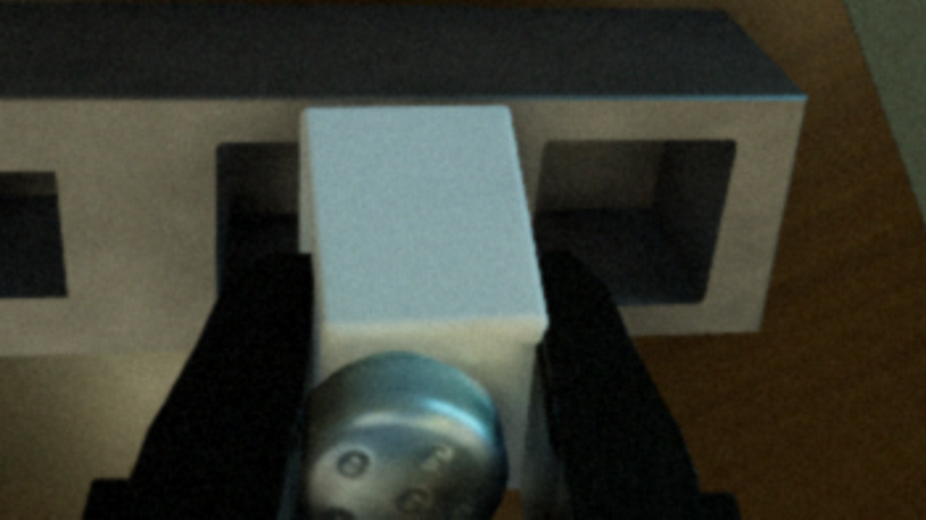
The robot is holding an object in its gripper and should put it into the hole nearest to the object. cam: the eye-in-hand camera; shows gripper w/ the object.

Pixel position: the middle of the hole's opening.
(319, 231)
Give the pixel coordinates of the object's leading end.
(401, 193)
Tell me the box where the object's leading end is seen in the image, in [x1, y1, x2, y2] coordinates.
[295, 102, 508, 280]
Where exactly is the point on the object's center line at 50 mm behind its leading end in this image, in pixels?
(421, 393)
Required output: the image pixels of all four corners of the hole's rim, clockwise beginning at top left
(210, 142), (426, 141), (417, 311), (216, 317)
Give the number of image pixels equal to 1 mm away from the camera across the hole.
4.9
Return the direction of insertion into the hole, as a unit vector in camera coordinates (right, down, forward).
[-0.13, -0.39, 0.91]
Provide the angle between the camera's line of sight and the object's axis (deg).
31 degrees
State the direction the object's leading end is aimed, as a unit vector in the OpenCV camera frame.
[-0.10, -0.40, 0.91]
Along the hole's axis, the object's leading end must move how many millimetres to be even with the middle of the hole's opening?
1.0 mm
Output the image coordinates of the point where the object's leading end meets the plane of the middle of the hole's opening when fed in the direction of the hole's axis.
(401, 190)
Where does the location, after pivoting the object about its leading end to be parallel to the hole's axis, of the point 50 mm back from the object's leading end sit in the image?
(430, 392)
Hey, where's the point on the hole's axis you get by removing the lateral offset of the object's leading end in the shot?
(319, 234)
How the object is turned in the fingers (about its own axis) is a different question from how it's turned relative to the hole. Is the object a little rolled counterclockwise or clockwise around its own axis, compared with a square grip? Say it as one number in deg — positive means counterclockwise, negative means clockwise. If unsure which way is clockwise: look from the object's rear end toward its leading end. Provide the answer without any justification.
1
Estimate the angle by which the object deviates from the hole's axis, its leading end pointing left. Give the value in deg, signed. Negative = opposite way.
-1
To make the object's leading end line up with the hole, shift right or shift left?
left
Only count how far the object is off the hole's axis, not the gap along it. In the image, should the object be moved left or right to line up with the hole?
Left
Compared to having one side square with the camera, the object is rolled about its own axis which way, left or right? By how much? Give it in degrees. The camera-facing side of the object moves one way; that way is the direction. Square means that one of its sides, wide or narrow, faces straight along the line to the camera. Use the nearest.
right, 6 degrees
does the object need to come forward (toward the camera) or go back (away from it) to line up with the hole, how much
back, 6.7 mm
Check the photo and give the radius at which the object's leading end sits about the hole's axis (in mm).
16.2 mm
